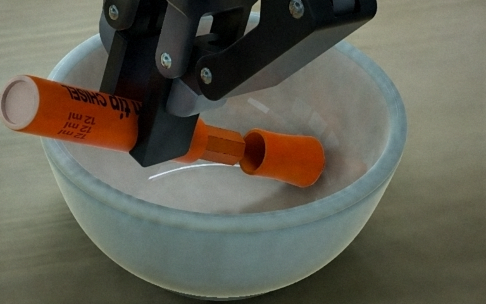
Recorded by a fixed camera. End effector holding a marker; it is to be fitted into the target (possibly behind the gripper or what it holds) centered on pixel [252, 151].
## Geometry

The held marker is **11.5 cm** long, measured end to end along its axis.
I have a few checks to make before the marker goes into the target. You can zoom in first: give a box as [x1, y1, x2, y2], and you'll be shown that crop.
[140, 80, 280, 220]
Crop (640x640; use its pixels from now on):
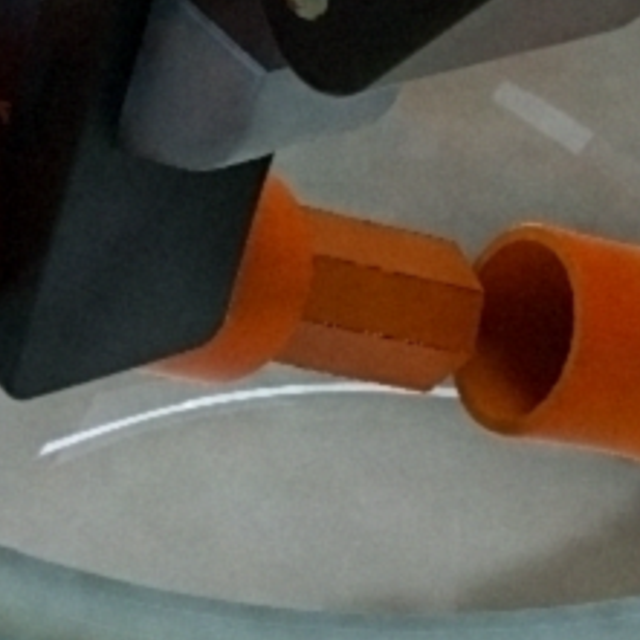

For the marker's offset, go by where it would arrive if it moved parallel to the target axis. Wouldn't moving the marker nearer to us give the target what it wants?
Yes

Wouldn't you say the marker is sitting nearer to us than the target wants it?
No

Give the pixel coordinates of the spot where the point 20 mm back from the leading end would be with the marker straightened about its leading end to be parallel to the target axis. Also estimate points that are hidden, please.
(221, 277)

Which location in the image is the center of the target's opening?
(515, 329)

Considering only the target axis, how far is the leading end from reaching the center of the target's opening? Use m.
0.0056 m

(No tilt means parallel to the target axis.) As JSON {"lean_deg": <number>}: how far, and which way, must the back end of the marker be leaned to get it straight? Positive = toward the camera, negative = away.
{"lean_deg": -17}

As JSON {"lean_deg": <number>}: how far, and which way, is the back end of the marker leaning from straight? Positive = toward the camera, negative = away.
{"lean_deg": 17}

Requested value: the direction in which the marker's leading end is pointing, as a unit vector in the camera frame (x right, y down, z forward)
[0.57, 0.12, 0.82]

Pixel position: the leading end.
(417, 313)

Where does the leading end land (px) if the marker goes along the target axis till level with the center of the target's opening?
(470, 323)

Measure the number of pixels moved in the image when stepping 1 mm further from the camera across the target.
7.6

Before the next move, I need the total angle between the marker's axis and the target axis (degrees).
17 deg
